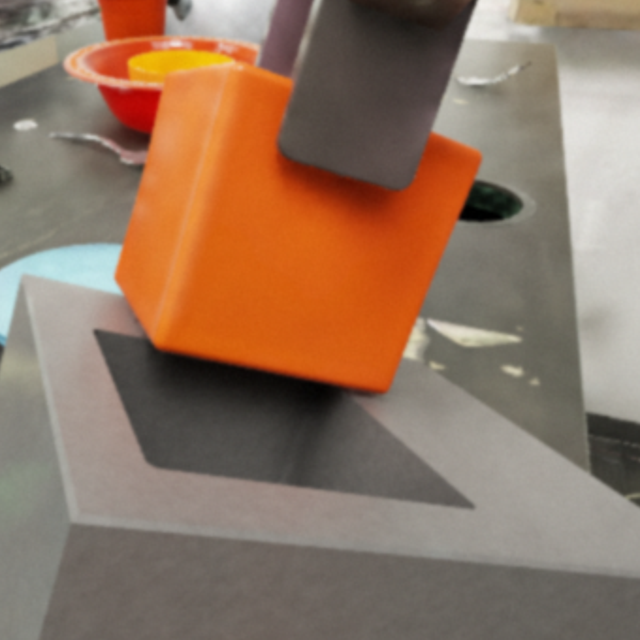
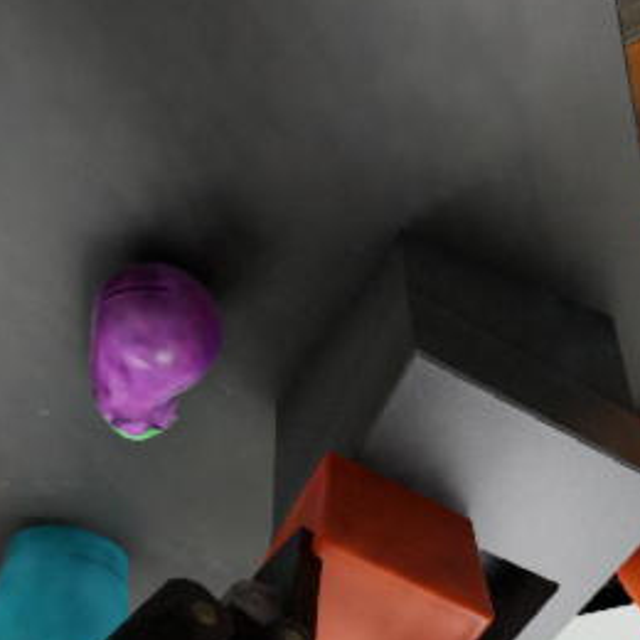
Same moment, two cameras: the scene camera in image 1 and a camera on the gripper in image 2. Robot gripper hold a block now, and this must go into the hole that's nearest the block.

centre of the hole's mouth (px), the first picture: (261, 408)
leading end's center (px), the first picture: (237, 333)
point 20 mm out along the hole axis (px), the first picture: (305, 282)
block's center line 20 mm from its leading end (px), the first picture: (267, 238)
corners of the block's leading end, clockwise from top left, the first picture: (109, 280), (292, 322), (389, 398), (153, 351)
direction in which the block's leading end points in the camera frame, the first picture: [-0.28, 0.92, 0.27]
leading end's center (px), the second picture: (363, 544)
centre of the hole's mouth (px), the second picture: (454, 610)
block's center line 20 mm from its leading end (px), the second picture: (362, 585)
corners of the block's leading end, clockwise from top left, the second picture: (327, 445), (474, 518), (392, 626), (258, 568)
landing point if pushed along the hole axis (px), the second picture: (363, 542)
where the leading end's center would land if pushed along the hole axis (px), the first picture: (236, 337)
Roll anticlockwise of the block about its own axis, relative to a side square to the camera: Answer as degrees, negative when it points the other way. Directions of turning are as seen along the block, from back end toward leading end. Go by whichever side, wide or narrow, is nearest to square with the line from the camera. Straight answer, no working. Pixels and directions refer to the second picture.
-28.6
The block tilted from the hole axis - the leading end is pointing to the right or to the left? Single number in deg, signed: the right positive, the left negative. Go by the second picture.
0.6
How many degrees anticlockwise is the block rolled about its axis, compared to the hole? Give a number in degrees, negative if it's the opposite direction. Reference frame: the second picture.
-0.9
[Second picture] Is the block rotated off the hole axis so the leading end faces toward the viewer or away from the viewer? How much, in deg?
0.3° away
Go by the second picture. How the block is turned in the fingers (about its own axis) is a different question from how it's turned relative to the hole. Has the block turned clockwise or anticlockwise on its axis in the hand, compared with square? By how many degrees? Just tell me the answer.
11.5° anticlockwise
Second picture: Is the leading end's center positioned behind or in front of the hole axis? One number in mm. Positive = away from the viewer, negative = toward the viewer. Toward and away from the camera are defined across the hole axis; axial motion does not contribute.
-28.6
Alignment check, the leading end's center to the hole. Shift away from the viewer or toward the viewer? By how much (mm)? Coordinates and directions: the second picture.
28.6 mm away
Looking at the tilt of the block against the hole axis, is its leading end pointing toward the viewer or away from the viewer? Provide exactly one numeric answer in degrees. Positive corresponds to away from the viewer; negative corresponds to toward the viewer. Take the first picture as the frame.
-0.6
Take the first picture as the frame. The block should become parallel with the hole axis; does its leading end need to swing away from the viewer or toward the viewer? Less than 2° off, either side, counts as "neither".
neither
